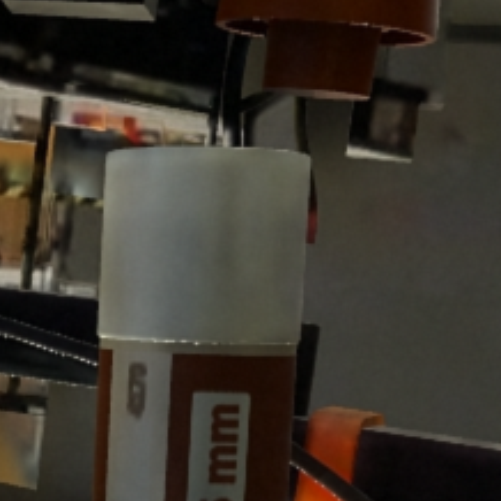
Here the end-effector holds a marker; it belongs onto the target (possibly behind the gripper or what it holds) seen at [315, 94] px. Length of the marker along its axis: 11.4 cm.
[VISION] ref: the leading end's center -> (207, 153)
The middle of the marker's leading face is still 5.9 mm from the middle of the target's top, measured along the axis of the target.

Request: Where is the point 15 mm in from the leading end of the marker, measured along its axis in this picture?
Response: (198, 323)

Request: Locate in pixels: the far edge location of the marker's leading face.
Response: (209, 160)

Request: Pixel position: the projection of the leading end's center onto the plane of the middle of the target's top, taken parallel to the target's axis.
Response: (216, 85)

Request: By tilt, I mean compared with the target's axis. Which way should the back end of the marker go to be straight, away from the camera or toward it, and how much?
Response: Away from the camera, 2 degrees.

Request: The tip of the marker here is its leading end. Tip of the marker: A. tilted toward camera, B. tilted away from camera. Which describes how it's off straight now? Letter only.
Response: B

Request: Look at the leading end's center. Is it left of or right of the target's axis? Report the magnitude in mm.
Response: 8.5 mm left

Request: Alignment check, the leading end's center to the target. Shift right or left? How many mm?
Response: 8.5 mm right

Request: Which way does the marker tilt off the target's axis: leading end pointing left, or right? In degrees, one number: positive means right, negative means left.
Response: -5

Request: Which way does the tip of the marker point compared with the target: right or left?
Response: Left

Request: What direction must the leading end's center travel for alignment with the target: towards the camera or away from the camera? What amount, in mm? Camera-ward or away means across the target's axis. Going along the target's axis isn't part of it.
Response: Can't tell exactly from this view: somewhere between 5.0 mm towards and 6.0 mm away. A closer look or another angle would help.

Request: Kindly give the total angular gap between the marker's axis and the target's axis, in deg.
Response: 5
